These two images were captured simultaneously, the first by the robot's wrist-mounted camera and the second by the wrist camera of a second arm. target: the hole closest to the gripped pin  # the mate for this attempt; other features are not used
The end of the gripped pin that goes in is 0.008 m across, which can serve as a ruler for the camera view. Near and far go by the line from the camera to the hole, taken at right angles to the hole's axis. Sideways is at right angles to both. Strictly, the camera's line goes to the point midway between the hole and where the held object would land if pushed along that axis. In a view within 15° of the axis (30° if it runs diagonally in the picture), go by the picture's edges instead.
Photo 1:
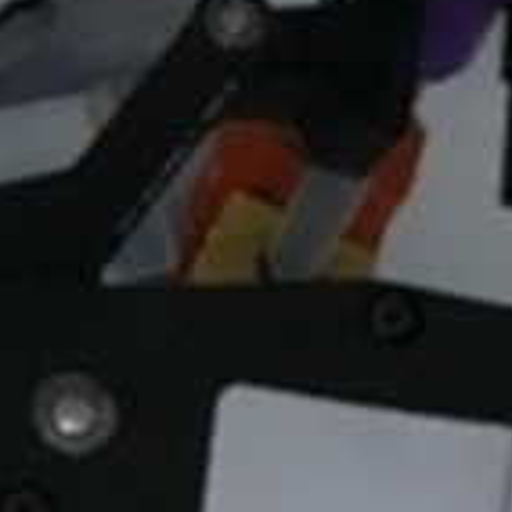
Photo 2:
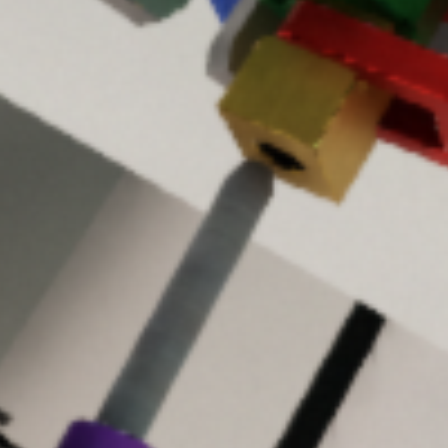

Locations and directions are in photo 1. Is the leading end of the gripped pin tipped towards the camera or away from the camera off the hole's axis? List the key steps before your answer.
If it were straight, the gripped pin would be seen about 32° from end-on
It's seen about 36° from end-on
Its tail end leans 36 - 32 = 4° away from the camera, so its leading end points towards the camera
Answer: towards
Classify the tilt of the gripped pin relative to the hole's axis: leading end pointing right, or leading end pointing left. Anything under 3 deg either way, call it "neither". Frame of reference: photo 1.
neither
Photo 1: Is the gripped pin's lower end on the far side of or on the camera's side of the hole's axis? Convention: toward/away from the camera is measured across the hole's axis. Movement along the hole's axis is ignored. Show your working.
Photo 1: leading end at (286, 270), hole at (288, 270)
Photo 2: leading end at (260, 165), hole at (280, 157)
Let g be the gap along the axis, d the offset away from photo 1's camera, and s the offset to the right in photo 1
s ≈ -0.2 mm
In photo 1 it looks -0.2 mm out along the axis: 0.54 g + 0.84 d = -0.2
In photo 2 it looks 2.8 mm out along the axis: 0.95 g - 0.07 d + 0.3 s = 2.8
Solving: g = 2.9 mm, d = -2.1 mm
Answer: camera's side
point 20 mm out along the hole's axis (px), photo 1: (330, 203)
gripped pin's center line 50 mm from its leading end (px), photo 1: (408, 51)
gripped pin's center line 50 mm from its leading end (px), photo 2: (122, 424)
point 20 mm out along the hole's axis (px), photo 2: (222, 253)
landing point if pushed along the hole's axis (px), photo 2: (268, 152)
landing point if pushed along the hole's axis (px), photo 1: (281, 279)
